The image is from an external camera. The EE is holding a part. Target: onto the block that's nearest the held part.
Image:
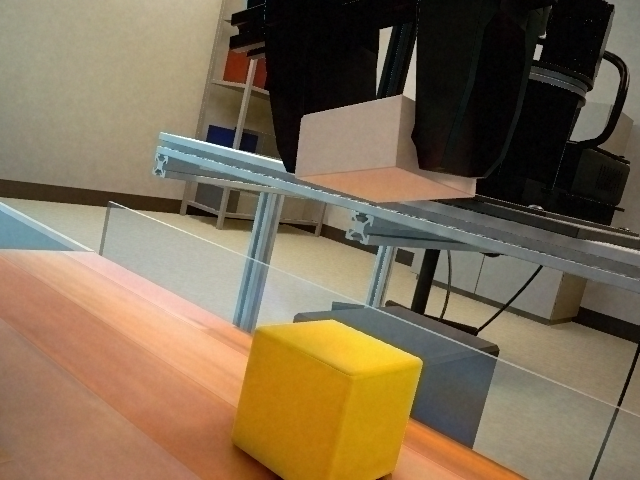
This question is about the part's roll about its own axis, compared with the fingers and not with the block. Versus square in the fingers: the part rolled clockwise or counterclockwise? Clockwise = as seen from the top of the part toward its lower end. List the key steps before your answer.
Across its lower end, its midline runs from [337, 191] to [438, 183]
Square in the fingers, that would run from [334, 190] to [442, 184]
So it's rolled about 6° clockwise
So: clockwise
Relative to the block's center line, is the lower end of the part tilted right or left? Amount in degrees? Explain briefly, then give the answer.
Lower end at [384, 187]
10 mm back along its center line: [388, 144]
If it were straight, that would be at [395, 143]
The difference has a component of 6.2 px left
At about 4.49 px/mm, that's 6.2 / 4.49 = 1.4 mm
Its top leans asin(1.4 / 10) = 8° that way, so its lower end points right
So: right, 8 deg
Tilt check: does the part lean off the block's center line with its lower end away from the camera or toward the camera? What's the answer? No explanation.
toward
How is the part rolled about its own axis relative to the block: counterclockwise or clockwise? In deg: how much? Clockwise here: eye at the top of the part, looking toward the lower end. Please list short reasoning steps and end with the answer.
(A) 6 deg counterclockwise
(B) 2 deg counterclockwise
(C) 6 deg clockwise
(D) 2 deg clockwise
Across its lower end, its midline runs from [337, 191] to [438, 183]
Matched to the block, that would run from [333, 189] to [442, 184]
So it's rolled about 6° clockwise
So: C
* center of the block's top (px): [340, 342]
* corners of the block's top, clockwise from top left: [252, 324], [332, 317], [426, 359], [352, 375]
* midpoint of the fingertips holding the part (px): [385, 181]
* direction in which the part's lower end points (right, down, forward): [-0.11, 0.99, -0.11]
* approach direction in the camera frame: [-0.22, 0.97, 0.13]
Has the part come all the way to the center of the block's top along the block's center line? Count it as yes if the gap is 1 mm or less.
no
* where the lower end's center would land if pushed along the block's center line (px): [346, 345]
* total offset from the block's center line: 1.7 mm
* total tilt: 15 deg
